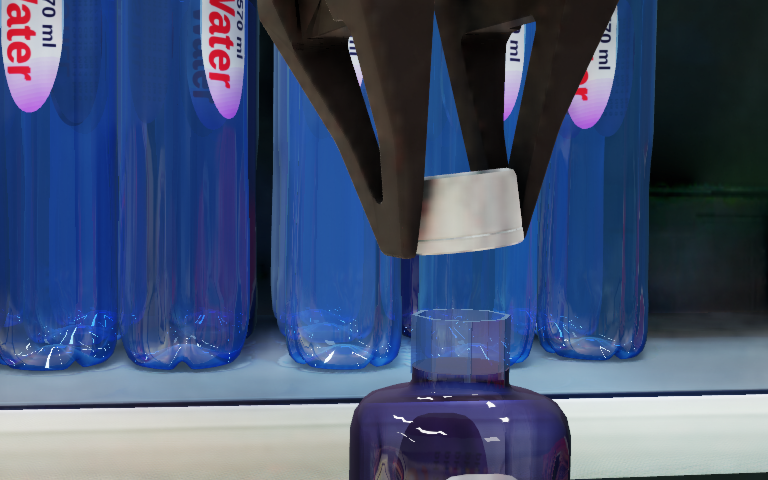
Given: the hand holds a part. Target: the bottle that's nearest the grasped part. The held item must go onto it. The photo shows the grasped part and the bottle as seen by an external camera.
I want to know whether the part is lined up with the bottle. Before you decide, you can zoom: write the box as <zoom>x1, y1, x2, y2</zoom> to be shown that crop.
<zoom>350, 100, 610, 360</zoom>
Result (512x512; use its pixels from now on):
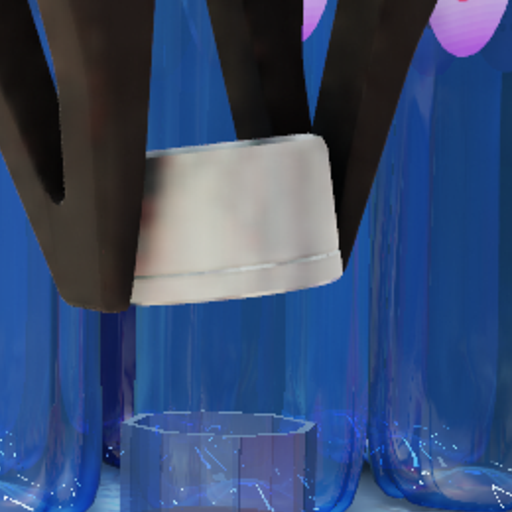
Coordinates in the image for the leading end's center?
(223, 289)
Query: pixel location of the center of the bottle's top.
(219, 422)
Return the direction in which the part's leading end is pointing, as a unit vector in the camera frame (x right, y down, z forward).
[0.11, 0.99, 0.07]
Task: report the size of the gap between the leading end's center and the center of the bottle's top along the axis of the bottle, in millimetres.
18.1
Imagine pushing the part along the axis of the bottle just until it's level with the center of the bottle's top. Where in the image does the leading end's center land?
(220, 422)
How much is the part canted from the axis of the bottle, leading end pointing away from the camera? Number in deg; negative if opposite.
+2
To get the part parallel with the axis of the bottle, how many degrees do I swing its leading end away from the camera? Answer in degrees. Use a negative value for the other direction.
-2
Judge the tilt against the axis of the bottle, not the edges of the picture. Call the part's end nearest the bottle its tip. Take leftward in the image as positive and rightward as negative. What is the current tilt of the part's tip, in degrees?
-7°
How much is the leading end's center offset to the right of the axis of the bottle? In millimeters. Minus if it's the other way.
+0.2
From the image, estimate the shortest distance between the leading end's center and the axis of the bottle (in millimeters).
0.3
